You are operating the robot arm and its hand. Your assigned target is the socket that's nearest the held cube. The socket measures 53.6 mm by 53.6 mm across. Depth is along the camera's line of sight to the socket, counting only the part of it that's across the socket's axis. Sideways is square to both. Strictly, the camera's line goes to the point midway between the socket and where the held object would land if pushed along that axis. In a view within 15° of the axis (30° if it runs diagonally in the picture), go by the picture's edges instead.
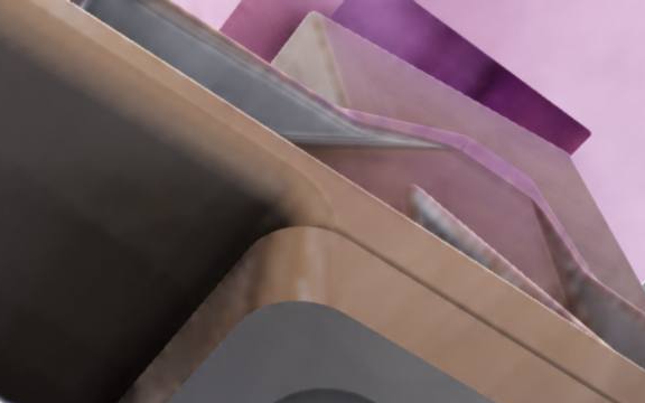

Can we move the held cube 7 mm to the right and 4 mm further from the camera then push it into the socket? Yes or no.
No. Tilt the held cube's rear end 6° to the right and 3° nearer to the camera, pivoting on its leading end. Roll it 5° clockwise, as seen from its rear end. Then make that move, and guide it straight in.
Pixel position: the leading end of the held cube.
(345, 204)
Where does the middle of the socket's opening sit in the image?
(380, 182)
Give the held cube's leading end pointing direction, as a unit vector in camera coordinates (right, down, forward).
[-0.15, -0.71, 0.69]
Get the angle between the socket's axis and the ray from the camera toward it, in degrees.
40
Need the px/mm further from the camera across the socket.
4.6
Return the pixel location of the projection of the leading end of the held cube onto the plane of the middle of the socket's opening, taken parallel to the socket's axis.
(335, 184)
